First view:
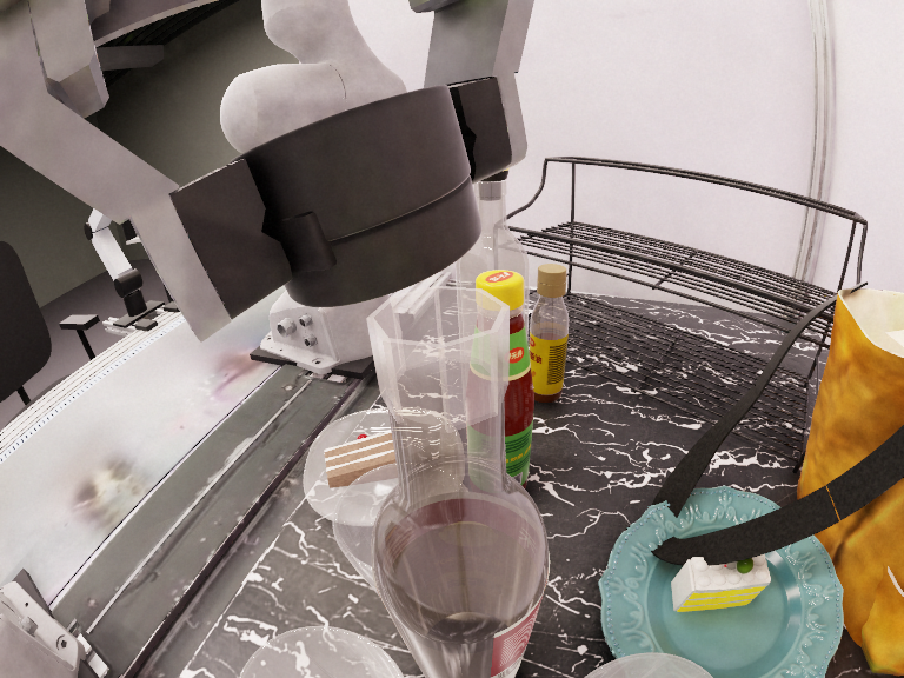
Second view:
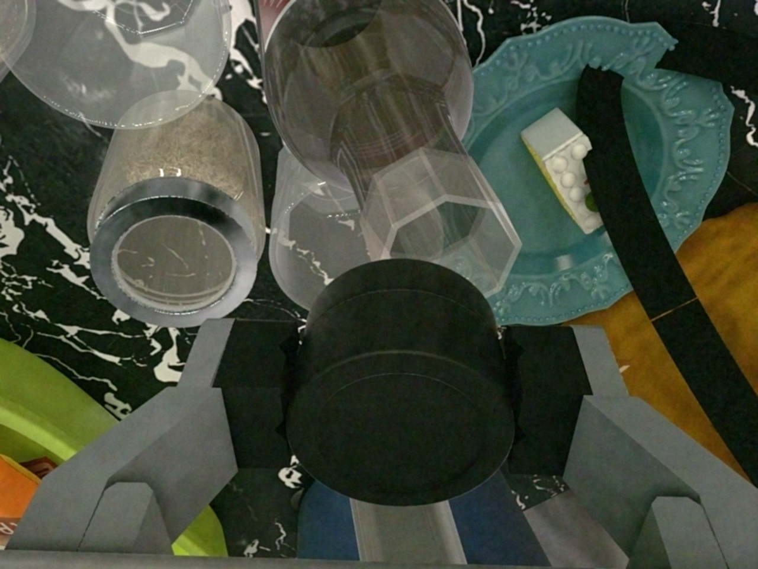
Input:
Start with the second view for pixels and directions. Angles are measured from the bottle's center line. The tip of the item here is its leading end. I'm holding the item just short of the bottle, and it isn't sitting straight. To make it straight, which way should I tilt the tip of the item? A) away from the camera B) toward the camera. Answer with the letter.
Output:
B
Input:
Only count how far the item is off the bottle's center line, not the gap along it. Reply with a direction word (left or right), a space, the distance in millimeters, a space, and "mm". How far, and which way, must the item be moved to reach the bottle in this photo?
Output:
right 13.4 mm
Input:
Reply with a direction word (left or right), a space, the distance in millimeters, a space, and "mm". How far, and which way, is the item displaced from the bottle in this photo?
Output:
left 13.4 mm
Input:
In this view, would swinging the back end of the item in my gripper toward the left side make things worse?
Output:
Yes
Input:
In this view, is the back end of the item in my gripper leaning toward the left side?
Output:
Yes
